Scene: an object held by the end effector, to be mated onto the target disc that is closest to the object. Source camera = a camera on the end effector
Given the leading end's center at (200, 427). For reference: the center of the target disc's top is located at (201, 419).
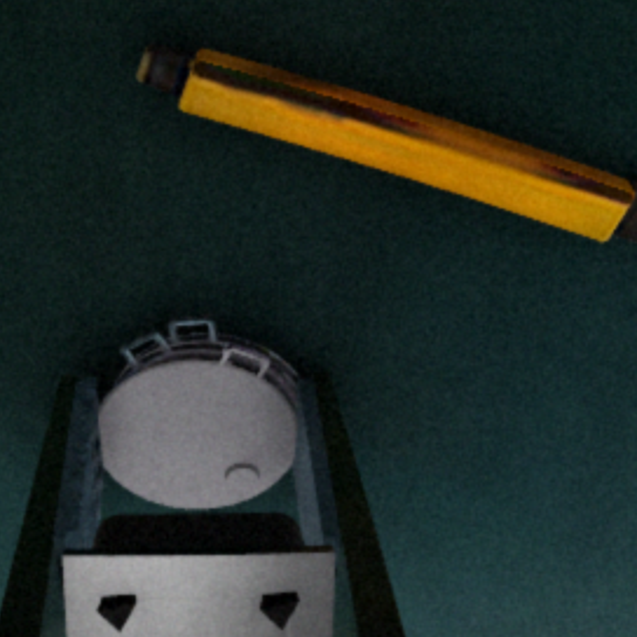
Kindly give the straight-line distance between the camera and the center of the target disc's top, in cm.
20.4 cm

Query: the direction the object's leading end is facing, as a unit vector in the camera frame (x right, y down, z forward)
[0.04, -0.59, 0.80]

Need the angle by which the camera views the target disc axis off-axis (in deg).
42

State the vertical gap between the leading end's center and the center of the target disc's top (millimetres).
2.8

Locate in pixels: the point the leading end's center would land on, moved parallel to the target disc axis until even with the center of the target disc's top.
(202, 418)

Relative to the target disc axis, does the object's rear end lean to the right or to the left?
right

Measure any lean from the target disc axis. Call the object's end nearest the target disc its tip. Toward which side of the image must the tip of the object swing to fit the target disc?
Right

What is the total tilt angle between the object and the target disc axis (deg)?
5
